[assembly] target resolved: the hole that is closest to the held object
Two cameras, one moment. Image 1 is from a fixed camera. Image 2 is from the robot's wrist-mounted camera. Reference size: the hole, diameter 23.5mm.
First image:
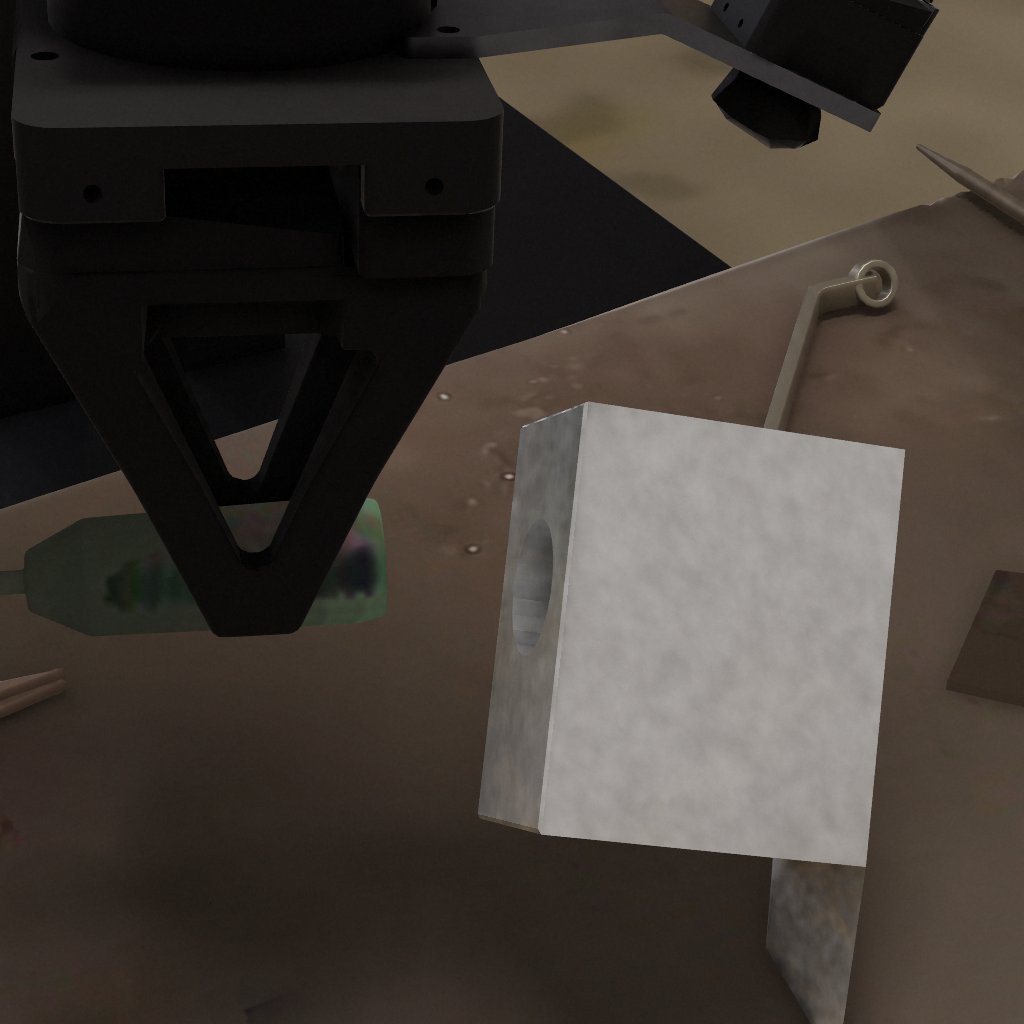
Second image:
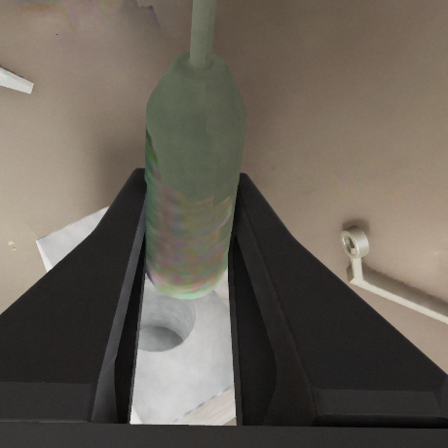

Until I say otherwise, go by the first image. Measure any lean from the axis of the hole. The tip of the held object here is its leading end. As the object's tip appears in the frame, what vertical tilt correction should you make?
Tip tilted down
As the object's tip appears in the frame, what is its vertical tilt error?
Tip tilted up
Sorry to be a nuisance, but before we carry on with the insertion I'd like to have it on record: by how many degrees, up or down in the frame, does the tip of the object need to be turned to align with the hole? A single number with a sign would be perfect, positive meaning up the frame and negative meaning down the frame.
-11°
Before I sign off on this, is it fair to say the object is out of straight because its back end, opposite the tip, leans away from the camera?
Yes
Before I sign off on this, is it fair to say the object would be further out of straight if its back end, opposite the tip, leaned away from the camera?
Yes
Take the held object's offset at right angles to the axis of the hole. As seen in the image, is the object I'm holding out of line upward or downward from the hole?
upward
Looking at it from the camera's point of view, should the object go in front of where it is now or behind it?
front
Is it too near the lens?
No
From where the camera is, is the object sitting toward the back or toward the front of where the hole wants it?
back
